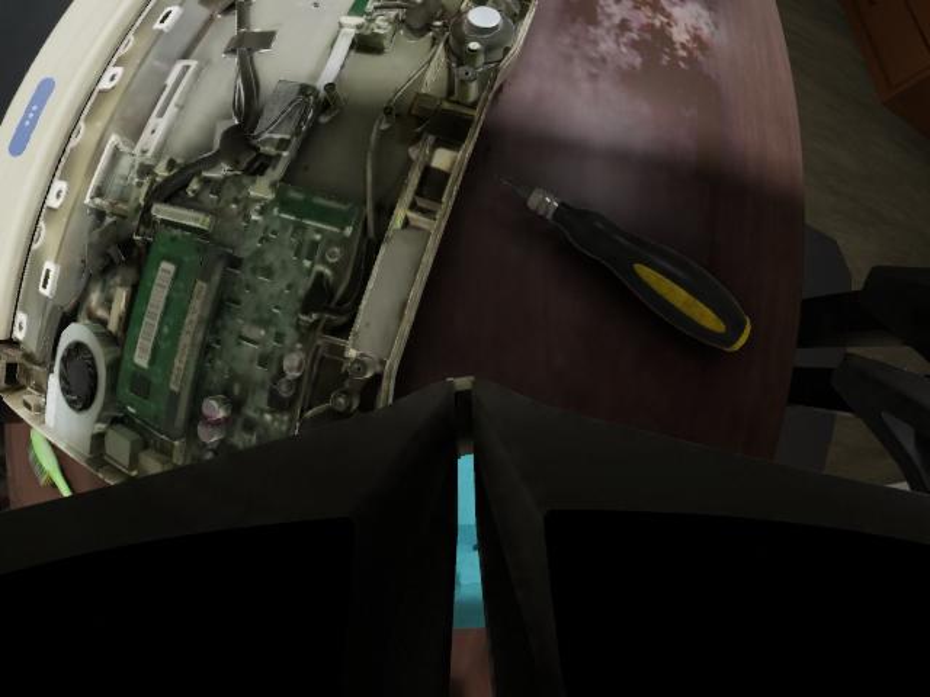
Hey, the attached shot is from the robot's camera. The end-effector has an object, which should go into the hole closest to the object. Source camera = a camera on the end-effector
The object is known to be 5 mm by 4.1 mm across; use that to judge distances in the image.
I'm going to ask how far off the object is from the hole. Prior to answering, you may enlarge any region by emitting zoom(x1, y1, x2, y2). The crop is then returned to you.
zoom(310, 340, 590, 620)
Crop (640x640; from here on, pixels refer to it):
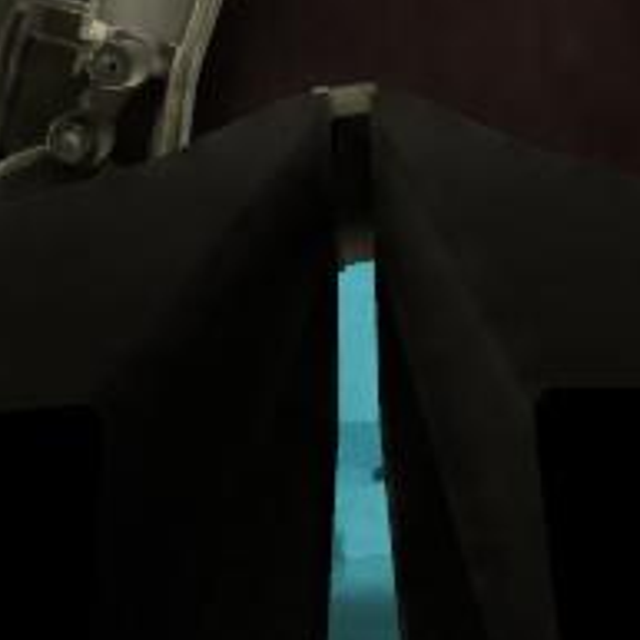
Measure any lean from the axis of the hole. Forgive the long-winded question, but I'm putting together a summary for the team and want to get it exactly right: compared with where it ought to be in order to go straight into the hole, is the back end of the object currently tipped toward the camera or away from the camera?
Toward
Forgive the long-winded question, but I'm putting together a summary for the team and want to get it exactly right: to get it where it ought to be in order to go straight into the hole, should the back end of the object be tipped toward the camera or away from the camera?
Away
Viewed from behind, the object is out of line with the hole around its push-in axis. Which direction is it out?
Counterclockwise
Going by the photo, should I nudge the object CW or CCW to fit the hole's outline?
Nudge it 11° CW.
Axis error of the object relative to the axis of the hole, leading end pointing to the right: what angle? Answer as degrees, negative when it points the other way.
-1
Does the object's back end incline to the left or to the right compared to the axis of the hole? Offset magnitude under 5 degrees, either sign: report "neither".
neither
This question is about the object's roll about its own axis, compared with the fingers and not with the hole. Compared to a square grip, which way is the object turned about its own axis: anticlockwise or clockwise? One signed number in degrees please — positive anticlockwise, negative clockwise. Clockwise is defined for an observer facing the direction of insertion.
12
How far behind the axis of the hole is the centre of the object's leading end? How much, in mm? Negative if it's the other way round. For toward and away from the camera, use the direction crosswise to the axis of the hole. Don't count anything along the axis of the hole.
2
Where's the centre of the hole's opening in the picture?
(367, 452)
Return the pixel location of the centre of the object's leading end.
(354, 253)
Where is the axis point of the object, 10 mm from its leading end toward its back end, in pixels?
(351, 172)
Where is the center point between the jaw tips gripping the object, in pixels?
(353, 166)
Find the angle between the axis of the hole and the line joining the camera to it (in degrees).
32
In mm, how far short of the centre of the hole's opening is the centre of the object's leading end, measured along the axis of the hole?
31 mm
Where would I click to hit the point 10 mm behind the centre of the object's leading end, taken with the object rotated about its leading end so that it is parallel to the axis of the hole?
(349, 168)
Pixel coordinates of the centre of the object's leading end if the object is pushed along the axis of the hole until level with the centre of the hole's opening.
(366, 441)
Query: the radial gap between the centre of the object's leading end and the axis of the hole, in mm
2
